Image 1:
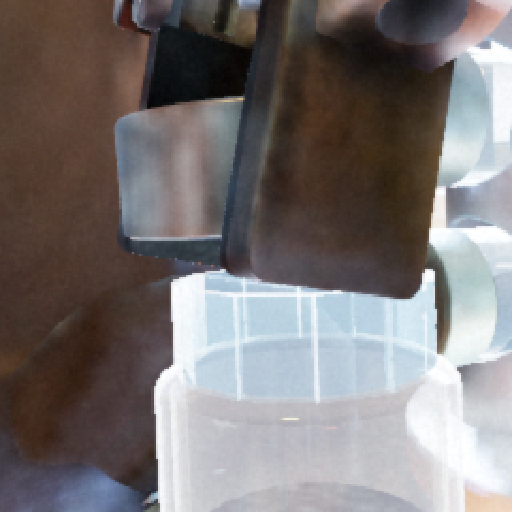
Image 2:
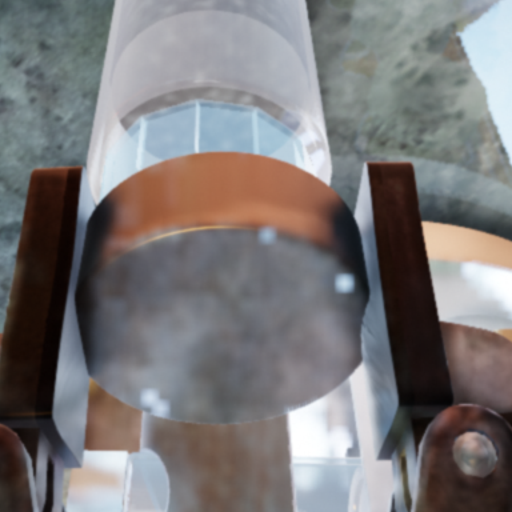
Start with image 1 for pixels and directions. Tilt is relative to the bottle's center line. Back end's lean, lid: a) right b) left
b
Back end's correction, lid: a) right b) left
a
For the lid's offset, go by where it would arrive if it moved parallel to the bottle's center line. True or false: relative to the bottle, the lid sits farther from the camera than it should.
True
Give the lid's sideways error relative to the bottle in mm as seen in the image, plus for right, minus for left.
-3 mm
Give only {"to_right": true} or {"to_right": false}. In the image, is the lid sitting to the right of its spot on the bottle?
{"to_right": false}
